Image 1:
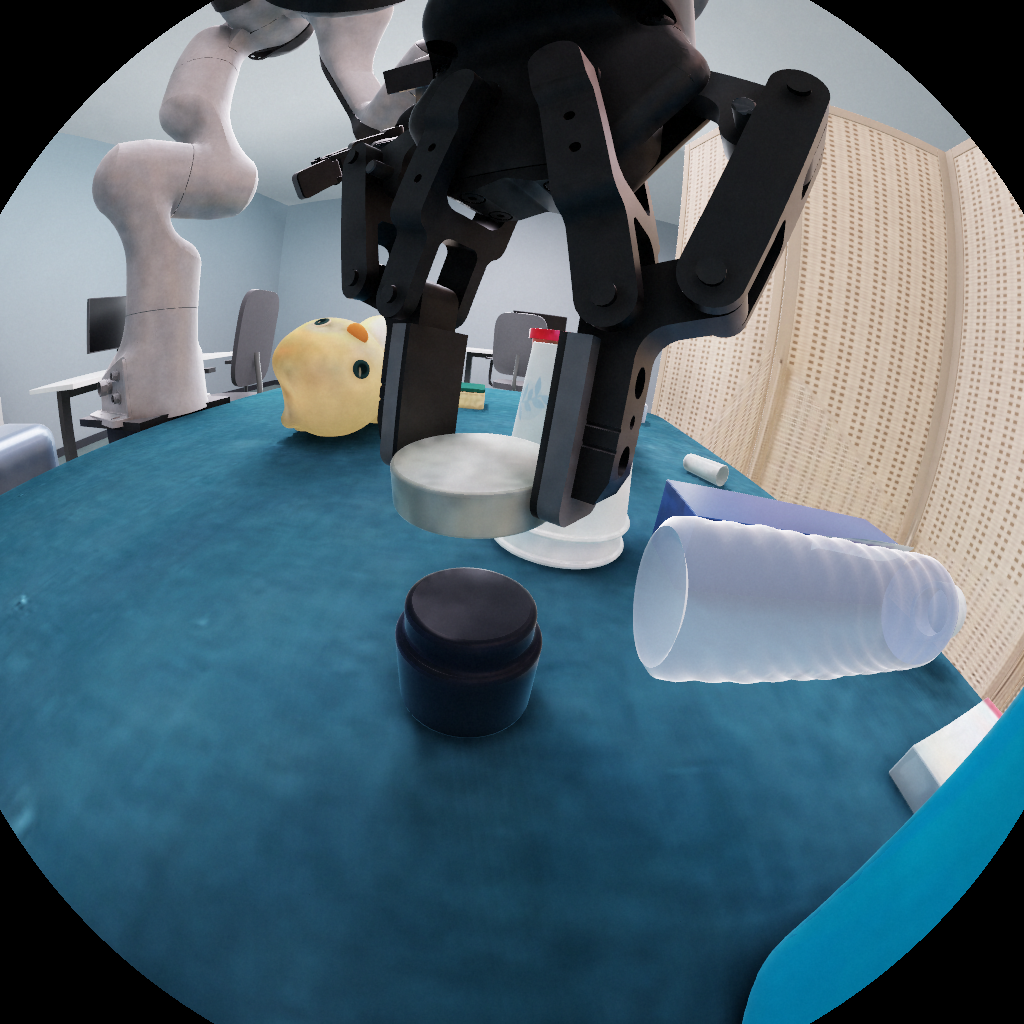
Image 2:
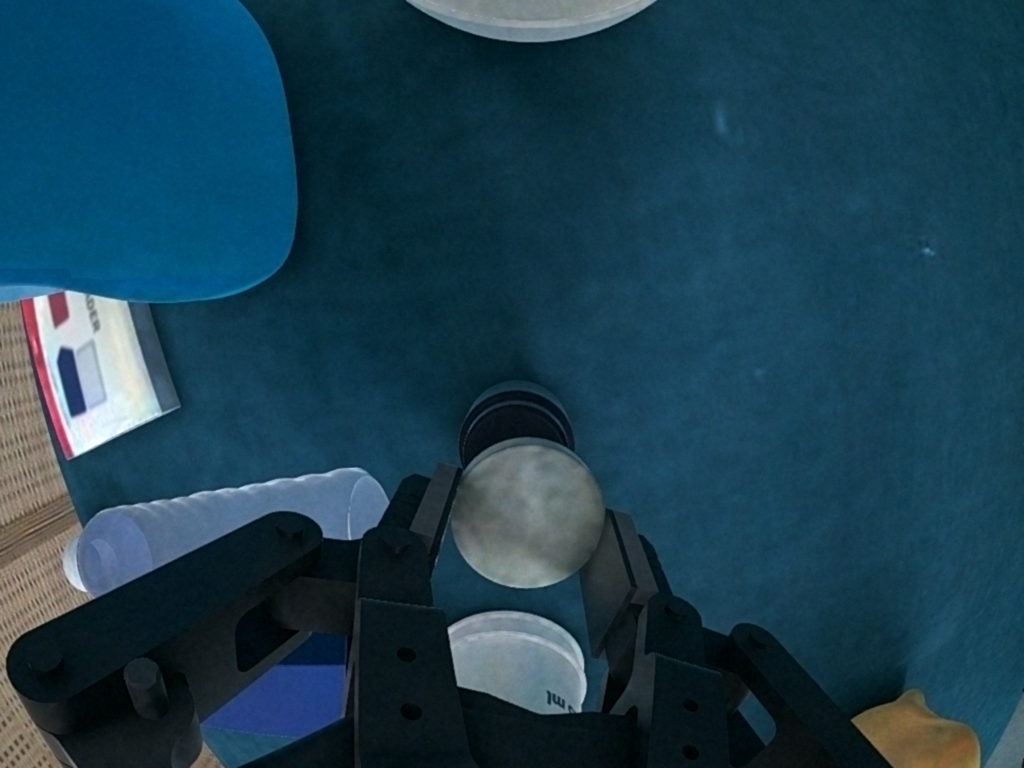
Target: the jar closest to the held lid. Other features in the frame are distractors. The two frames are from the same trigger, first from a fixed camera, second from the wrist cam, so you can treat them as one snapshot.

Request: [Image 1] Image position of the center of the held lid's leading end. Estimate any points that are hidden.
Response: (475, 496)
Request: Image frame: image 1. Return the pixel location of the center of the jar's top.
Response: (471, 600)
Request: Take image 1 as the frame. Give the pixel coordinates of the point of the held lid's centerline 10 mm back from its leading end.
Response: (476, 458)
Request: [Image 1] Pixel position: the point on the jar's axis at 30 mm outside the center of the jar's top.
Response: (481, 491)
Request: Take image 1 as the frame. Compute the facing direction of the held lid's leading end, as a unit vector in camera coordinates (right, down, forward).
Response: [-0.06, 0.88, 0.47]
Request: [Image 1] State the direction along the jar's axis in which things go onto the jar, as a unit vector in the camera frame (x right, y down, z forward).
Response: [-0.12, 0.91, 0.40]
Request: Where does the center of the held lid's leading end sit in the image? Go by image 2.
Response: (526, 507)
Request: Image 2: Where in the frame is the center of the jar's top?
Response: (516, 458)
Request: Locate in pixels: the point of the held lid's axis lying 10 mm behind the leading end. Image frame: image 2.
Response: (528, 520)
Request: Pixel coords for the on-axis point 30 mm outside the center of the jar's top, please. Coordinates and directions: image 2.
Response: (514, 494)
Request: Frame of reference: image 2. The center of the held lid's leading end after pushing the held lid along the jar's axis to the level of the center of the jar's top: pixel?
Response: (526, 475)
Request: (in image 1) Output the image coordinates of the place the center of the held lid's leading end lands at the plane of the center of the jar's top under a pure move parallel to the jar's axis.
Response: (468, 585)
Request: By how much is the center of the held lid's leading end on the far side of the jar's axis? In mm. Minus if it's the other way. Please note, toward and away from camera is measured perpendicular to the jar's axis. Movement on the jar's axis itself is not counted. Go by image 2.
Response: 5.7
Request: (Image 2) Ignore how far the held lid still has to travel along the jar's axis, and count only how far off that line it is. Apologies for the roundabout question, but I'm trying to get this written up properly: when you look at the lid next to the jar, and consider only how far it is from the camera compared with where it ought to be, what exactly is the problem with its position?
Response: It's too far from the camera
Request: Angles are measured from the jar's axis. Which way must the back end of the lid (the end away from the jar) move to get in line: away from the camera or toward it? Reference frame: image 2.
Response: Away from the camera
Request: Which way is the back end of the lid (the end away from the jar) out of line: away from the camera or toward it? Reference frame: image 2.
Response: Toward it
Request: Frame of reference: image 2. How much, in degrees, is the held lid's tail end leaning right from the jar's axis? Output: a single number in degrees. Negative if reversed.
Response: 2.2
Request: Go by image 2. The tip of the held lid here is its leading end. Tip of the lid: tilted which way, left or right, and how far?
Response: 2.2° to the left
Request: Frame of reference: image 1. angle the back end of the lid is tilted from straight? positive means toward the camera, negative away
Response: +3.9°
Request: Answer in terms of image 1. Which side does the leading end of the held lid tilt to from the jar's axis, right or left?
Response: Right
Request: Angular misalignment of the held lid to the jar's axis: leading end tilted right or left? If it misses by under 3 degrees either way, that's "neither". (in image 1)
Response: Right
